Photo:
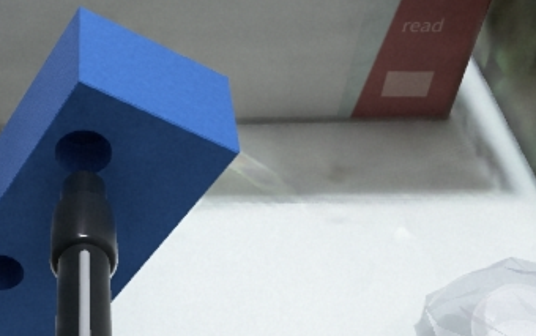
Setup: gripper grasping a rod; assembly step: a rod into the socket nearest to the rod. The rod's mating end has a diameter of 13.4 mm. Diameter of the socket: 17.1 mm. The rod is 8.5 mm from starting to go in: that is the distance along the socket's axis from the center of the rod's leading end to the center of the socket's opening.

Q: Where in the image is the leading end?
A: x=83, y=188
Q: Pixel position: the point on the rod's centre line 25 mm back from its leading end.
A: x=83, y=234
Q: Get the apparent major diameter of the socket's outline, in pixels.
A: 58
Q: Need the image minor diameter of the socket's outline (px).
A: 44
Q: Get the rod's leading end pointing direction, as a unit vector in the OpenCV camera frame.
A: [0.00, -0.56, 0.83]
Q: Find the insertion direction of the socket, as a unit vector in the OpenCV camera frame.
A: [0.00, -0.72, 0.70]
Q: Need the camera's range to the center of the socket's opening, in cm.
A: 30.1 cm
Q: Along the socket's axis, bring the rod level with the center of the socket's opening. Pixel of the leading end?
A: x=83, y=169
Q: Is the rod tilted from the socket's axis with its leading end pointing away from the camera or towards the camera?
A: away
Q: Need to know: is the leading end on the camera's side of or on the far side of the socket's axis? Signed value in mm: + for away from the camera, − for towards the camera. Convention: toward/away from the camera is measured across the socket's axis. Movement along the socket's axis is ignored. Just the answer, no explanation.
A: +6.4
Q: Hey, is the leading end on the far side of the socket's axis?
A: yes
